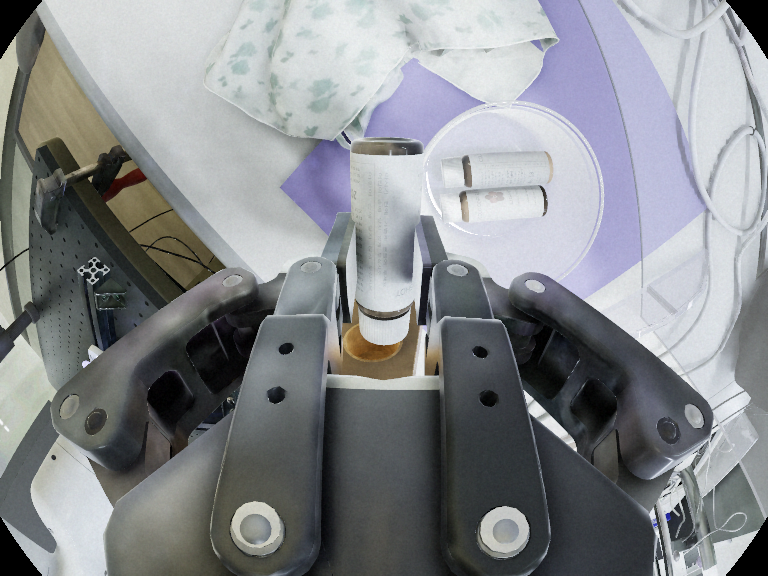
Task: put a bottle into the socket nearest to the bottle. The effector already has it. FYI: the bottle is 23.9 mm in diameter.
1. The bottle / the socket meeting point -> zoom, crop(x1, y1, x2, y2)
crop(190, 120, 510, 440)
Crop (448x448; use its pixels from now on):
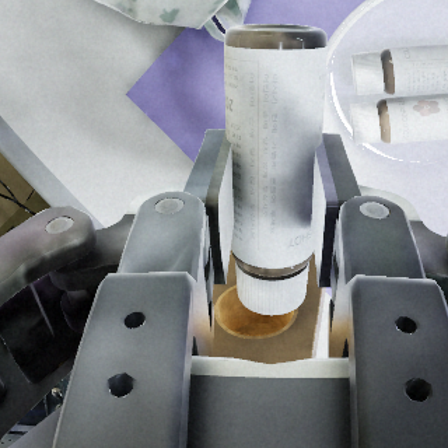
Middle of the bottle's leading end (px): [271, 293]
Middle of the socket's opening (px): [256, 308]
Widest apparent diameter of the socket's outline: 76 px
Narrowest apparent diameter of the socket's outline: 53 px
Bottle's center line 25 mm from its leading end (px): [272, 224]
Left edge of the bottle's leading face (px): [237, 293]
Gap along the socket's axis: 7.8 mm
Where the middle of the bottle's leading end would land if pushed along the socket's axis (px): [271, 311]

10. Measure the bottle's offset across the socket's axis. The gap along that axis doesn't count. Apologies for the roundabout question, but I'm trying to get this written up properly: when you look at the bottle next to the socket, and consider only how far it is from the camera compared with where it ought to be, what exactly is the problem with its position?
It's too close to the camera

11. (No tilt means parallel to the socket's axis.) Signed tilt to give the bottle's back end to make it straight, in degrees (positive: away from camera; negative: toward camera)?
-2°

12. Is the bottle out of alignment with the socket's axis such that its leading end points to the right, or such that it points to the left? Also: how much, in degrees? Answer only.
1 deg left
